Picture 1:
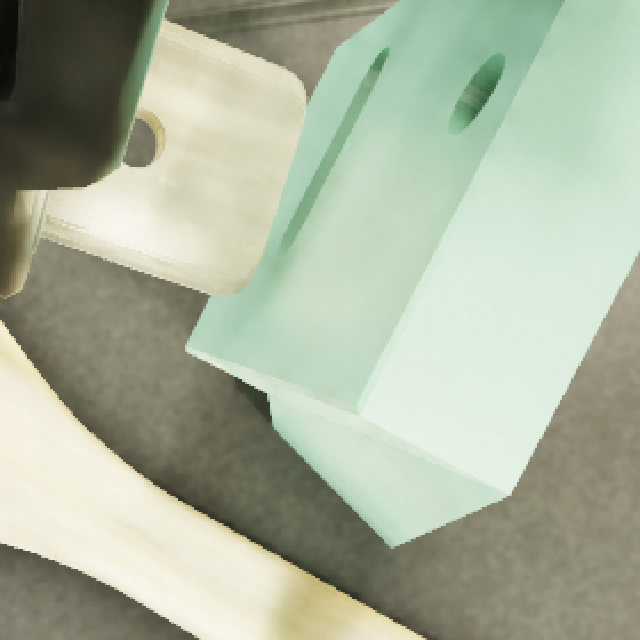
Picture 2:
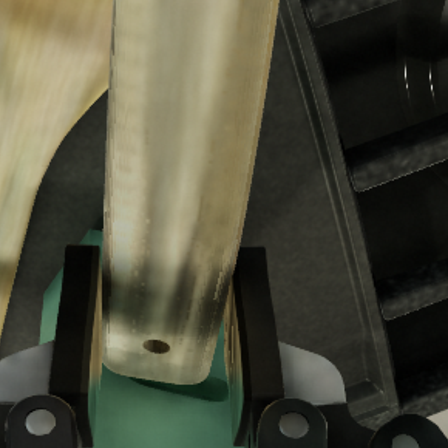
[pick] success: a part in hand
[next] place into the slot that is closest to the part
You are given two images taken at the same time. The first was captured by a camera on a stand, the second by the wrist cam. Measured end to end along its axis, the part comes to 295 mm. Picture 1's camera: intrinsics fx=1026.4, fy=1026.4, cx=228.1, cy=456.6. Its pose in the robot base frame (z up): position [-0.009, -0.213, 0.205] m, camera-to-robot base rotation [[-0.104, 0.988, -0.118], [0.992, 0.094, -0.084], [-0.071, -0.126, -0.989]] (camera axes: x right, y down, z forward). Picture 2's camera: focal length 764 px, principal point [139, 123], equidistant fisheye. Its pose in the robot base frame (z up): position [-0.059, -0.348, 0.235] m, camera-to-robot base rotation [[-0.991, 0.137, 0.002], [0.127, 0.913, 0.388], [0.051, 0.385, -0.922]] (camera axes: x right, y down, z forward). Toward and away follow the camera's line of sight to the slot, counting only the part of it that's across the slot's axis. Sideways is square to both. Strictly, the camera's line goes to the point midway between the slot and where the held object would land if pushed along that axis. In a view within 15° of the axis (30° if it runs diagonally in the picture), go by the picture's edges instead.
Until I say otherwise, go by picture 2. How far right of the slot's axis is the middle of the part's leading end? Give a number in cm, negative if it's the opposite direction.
-0.69

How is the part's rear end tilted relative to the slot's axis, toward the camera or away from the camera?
Toward

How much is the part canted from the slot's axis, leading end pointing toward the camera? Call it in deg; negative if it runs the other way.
-8

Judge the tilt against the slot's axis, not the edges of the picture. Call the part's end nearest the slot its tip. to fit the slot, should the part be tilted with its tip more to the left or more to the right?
left

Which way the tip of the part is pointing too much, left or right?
It points too much to the right.
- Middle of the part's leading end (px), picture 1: [276, 194]
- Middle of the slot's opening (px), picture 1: [331, 154]
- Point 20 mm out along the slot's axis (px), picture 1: [183, 66]
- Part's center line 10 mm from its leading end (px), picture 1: [198, 164]
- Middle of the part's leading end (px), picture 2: [154, 370]
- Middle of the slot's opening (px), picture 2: [179, 381]
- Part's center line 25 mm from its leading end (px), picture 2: [159, 324]
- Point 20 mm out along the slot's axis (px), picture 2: [200, 344]
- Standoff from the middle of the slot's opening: 0.39 cm
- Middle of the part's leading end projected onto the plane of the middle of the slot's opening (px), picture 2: [151, 377]
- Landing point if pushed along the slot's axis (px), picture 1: [304, 210]
